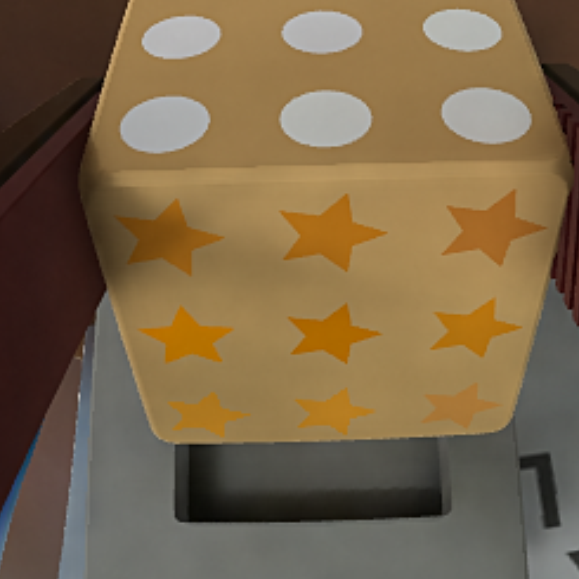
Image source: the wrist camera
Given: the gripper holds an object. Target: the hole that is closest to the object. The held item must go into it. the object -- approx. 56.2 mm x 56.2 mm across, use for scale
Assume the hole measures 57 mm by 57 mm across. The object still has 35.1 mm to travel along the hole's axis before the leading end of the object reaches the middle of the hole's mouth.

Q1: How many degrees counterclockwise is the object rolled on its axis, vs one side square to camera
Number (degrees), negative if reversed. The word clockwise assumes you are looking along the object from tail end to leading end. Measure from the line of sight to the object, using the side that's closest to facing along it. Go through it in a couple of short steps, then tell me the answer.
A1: Across its leading end, its midline runs from [169, 310] to [484, 301]
Square to the camera, that would run from [169, 309] to [485, 302]
So it's rolled about 1° counterclockwise
So: 1

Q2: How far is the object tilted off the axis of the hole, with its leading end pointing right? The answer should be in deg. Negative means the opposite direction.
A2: -2

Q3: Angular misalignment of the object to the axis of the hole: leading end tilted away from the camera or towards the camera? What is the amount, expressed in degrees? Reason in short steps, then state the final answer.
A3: Leading end at [327, 306]
50 mm back along its center line: [322, 70]
If it were straight, that would be at [321, 163]
The difference has a component of 104.8 px away from the camera
At about 6.45 px/mm, that's 104.8 / 6.45 = 16.2 mm
Its tail end leans asin(16.2 / 50) = 19° that way, so its leading end points towards the camera
So: 19° towards

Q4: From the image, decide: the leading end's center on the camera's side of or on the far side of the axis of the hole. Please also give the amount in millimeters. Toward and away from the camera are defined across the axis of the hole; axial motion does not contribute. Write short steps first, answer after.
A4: Leading end at [327, 306], hole at [309, 387]
Gap along the axis ≈ 35.1 mm
Pushed straight in, it lands at [329, 364]
Its miss has a component of 21.5 px away from the camera
Scale that way ≈ 4.5 px/mm
Offset = 21.5 / 4.5 = 4.8 mm
So: 4.8 mm to the far side
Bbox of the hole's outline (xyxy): [173, 260, 452, 522]
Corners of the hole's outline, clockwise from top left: [180, 268], [433, 260], [452, 515], [173, 522]
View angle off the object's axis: 40°
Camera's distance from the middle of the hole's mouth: 18.4 cm
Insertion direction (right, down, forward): [0.00, 0.45, 0.89]
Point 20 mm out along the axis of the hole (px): [305, 360]
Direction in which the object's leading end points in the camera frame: [0.00, 0.71, 0.70]
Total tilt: 19°
